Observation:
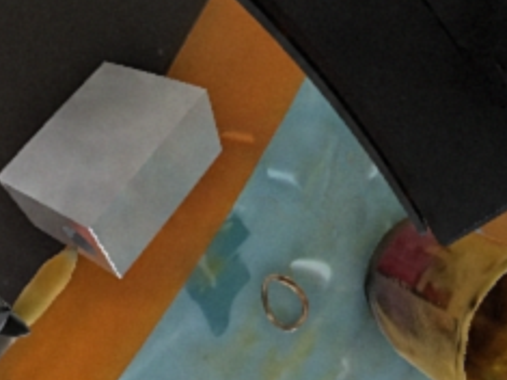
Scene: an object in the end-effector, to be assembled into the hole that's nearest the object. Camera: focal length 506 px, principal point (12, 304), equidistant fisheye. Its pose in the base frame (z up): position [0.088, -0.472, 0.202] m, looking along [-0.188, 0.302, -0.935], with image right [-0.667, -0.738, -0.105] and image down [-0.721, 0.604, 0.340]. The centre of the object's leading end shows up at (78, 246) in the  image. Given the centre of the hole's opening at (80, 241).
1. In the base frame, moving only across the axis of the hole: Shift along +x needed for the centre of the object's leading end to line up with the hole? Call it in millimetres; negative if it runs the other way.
2.0

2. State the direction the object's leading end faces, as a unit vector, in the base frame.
[0.11, -0.90, -0.42]

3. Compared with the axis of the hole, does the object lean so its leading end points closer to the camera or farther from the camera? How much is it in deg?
4 degrees farther

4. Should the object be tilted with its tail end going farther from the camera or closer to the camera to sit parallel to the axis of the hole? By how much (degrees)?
4 degrees farther

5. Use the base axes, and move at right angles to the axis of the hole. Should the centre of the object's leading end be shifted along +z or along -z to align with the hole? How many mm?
Can't tell exactly from this view: probably between 5.0 mm +z and 16.0 mm +z. I'd look again from closer, or from another side.

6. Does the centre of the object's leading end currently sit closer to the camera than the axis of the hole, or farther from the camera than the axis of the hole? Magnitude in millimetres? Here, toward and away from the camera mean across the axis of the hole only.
Unclear from this view: probably between 3.0 mm farther and 16.0 mm farther. I'd look again from closer, or from another side.

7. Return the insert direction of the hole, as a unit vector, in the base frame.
[0.11, -0.93, -0.36]

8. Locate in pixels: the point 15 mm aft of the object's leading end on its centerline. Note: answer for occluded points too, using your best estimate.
(48, 282)

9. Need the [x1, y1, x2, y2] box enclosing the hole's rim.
[63, 226, 97, 256]

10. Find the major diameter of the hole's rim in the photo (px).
45

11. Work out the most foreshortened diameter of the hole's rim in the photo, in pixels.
10

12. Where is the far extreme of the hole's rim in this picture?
(77, 244)

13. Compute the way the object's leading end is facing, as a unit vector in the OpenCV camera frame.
[0.63, -0.77, 0.10]

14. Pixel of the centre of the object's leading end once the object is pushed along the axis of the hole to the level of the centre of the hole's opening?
(78, 246)
